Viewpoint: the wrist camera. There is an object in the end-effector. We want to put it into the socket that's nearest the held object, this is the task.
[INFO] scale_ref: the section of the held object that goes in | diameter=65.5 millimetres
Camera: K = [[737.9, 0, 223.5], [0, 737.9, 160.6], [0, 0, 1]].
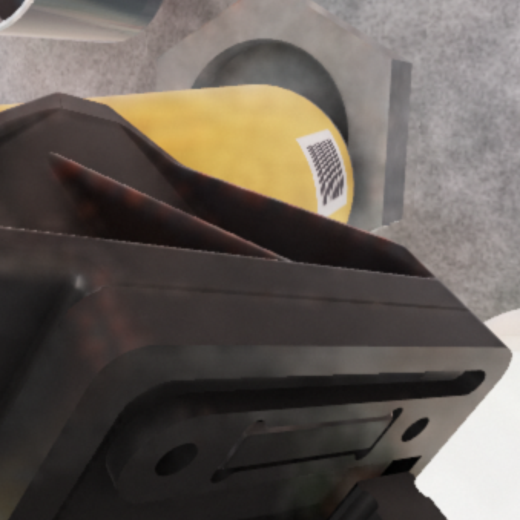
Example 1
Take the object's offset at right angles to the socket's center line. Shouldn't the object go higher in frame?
Yes
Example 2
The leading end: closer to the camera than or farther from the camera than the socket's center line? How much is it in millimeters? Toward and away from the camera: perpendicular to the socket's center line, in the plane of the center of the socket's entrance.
Closer, 2.5 mm
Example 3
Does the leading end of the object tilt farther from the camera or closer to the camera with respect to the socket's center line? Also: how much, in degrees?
Farther, 7°
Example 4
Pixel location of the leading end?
(261, 180)
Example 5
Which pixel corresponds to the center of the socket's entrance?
(258, 134)
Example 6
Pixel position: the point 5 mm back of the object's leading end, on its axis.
(255, 182)
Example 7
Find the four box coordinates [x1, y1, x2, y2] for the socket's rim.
[180, 38, 348, 229]
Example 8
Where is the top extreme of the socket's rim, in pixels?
(251, 39)
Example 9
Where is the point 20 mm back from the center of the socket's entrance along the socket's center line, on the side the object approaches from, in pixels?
(229, 135)
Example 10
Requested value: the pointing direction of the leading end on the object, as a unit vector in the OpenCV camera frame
[0.41, -0.12, 0.91]
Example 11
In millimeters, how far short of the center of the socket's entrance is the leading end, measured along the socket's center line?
5.6 mm
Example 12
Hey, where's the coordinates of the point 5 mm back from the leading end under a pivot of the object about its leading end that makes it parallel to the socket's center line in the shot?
(253, 181)
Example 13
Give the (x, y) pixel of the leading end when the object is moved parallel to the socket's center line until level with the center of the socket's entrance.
(268, 179)
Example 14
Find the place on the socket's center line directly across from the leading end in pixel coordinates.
(251, 134)
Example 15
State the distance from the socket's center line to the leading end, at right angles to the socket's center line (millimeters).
16.1 mm
